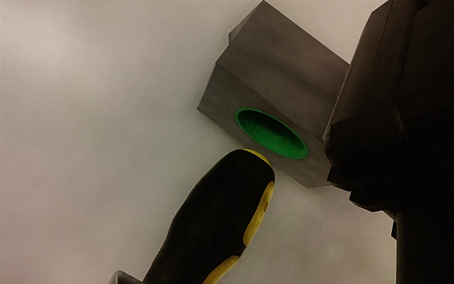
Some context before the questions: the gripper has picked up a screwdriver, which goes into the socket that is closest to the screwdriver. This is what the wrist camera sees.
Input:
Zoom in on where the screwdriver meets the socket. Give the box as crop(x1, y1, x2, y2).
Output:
crop(90, 34, 340, 284)
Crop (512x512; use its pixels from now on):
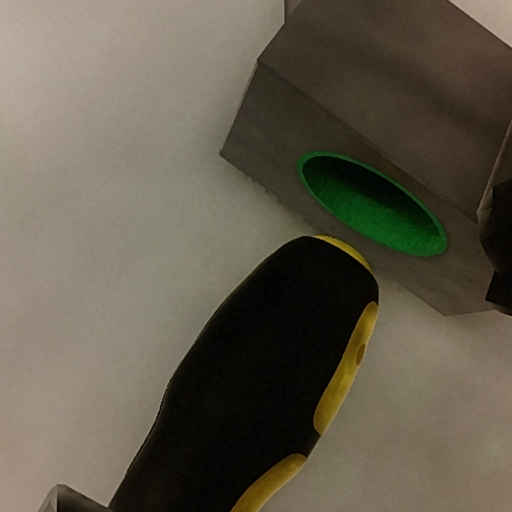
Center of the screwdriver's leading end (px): [347, 248]
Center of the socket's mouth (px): [368, 206]
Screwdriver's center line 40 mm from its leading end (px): [217, 448]
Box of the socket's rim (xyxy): [302, 155, 440, 252]
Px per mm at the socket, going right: 5.7
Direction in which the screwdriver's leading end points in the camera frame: [0.55, -0.79, 0.27]
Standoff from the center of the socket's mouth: 8 mm
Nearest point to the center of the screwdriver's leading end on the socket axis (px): [345, 242]
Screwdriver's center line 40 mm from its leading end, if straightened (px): [218, 449]
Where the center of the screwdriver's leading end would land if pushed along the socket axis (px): [370, 213]
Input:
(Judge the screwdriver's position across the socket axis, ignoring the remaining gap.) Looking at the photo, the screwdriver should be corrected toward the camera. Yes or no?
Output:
Yes
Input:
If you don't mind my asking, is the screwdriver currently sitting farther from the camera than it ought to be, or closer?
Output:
farther
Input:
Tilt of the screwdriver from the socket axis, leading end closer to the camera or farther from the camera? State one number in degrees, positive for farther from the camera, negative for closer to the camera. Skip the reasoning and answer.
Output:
-0.6
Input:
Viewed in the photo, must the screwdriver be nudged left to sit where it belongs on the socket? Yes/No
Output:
Yes
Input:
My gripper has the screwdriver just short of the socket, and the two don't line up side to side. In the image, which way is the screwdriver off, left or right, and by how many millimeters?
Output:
Right, 1 mm
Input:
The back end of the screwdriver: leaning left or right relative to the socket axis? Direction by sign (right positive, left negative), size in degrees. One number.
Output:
-0.3
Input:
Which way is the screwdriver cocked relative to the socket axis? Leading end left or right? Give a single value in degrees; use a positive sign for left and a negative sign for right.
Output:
-0.3
